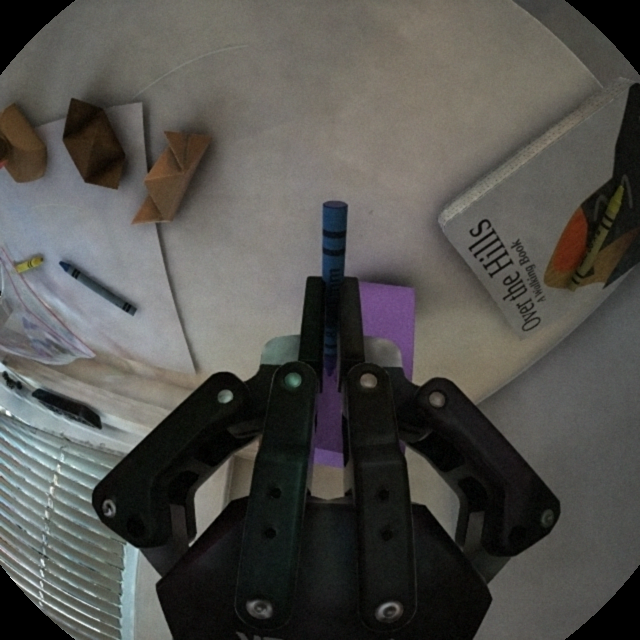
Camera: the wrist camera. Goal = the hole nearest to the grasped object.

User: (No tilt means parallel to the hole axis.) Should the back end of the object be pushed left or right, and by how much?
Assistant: Left, 5°
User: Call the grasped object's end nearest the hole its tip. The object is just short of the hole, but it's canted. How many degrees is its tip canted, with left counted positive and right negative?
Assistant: +5°
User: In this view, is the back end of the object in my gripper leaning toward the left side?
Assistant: No
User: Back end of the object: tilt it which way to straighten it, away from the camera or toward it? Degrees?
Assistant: Toward the camera, 8°
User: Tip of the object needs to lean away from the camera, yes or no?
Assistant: Yes
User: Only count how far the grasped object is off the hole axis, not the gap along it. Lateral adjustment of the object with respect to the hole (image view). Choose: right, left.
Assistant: Right
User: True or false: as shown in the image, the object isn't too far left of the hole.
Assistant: False
